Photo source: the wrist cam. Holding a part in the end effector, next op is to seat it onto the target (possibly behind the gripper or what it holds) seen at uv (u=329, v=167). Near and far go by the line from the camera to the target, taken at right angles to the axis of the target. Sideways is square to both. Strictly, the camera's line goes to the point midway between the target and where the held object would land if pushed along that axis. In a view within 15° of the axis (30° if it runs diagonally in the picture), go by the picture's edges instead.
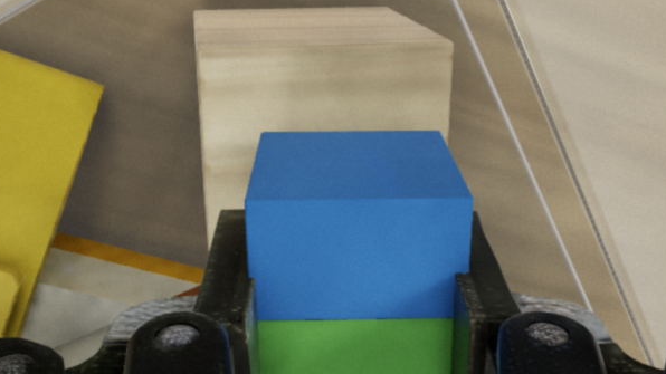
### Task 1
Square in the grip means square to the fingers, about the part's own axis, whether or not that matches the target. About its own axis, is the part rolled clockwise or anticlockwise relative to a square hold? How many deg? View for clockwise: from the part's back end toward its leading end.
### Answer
0.4° anticlockwise

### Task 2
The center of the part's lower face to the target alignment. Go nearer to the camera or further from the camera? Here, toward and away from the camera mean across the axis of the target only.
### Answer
Nearer

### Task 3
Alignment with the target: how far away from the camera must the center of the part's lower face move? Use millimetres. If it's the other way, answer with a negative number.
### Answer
-6.9

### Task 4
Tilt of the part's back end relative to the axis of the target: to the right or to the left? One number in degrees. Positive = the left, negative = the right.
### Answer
9.0

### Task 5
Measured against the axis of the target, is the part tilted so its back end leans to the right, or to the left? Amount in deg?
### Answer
9.0° left

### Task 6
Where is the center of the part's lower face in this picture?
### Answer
(350, 232)

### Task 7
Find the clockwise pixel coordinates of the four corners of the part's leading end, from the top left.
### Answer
(261, 131), (440, 129), (431, 324), (268, 326)

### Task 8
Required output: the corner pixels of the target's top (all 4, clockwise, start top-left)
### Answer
(195, 47), (456, 40), (442, 268), (209, 288)

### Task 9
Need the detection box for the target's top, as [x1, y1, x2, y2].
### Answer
[195, 40, 456, 288]

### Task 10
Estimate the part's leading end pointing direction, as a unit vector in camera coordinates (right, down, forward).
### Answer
[-0.03, -0.35, 0.94]

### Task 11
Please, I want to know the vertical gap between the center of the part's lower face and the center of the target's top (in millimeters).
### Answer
16.7

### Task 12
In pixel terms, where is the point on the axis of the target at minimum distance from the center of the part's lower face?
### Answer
(346, 197)

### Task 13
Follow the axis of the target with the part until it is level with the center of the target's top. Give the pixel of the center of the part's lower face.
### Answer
(334, 200)
